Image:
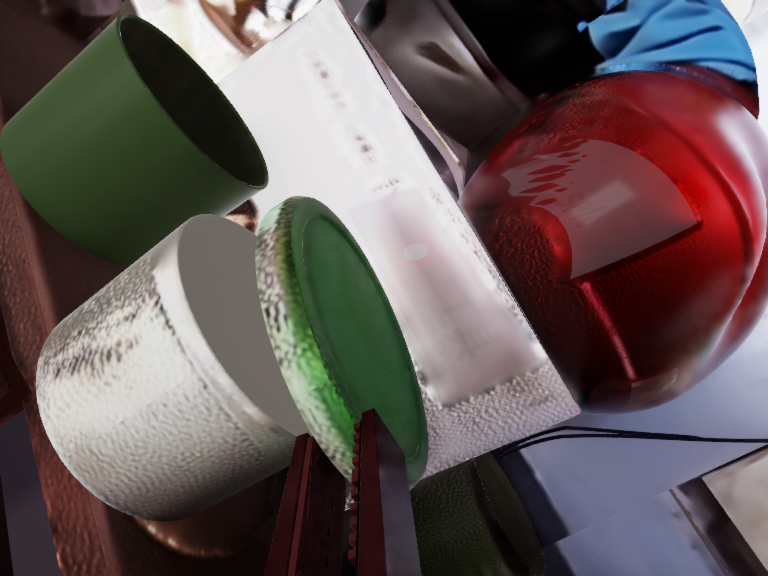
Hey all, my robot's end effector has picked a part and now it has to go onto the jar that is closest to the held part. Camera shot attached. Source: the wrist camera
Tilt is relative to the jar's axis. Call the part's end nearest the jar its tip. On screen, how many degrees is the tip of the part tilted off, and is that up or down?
9.1°, up
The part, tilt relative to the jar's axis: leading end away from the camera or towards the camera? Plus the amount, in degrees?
0.0°
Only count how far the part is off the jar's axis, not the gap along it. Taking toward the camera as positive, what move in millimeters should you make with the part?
-9.7 mm
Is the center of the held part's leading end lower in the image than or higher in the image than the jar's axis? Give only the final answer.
Lower
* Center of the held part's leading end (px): x=341, y=343
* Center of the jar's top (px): x=278, y=322
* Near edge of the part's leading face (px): x=287, y=390
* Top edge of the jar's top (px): x=208, y=212
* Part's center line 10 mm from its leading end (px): x=363, y=334
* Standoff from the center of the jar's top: 22.5 mm
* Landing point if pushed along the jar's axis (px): x=297, y=370
